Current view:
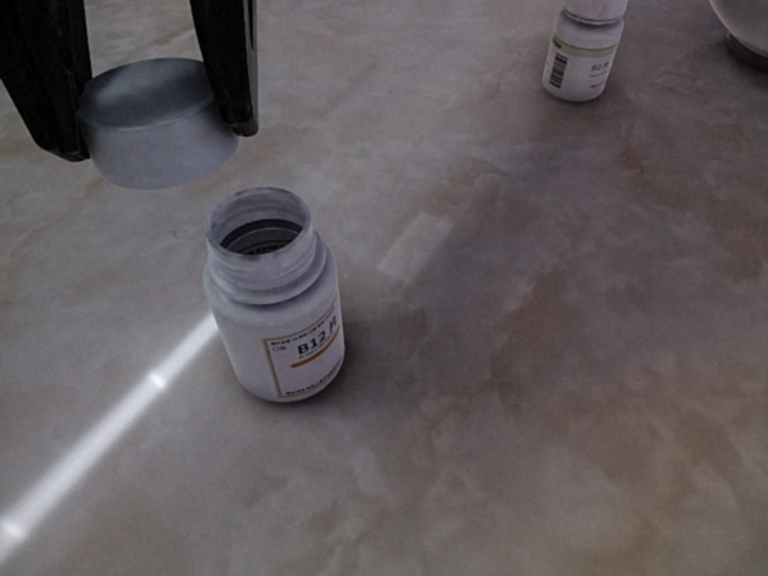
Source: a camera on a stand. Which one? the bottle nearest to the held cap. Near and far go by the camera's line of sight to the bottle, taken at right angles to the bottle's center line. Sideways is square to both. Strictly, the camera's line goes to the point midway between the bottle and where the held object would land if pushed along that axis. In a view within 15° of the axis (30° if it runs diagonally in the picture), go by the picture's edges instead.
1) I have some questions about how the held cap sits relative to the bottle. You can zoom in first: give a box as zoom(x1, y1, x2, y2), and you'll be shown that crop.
zoom(0, 0, 430, 430)
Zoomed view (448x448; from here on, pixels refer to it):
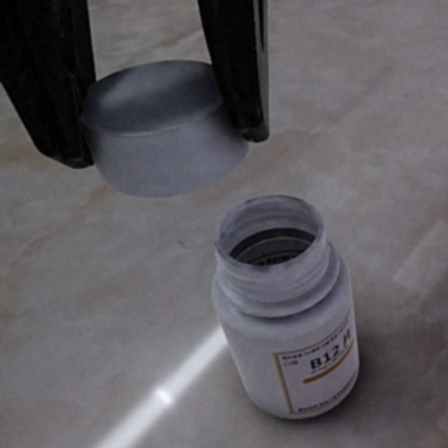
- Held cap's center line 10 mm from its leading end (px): [159, 107]
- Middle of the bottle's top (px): [268, 229]
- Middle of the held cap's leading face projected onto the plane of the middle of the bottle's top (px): [203, 231]
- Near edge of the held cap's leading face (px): [184, 195]
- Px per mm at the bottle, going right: 4.5
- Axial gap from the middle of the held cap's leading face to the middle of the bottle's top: 20.7 mm

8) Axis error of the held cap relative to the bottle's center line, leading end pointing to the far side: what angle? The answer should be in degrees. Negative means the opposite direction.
-4
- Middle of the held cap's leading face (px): [176, 154]

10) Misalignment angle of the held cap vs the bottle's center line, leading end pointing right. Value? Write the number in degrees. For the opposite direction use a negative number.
0

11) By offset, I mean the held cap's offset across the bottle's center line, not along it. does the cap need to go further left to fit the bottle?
no

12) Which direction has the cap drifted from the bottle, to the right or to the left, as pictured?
It has drifted to the left.
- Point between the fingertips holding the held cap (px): [159, 140]
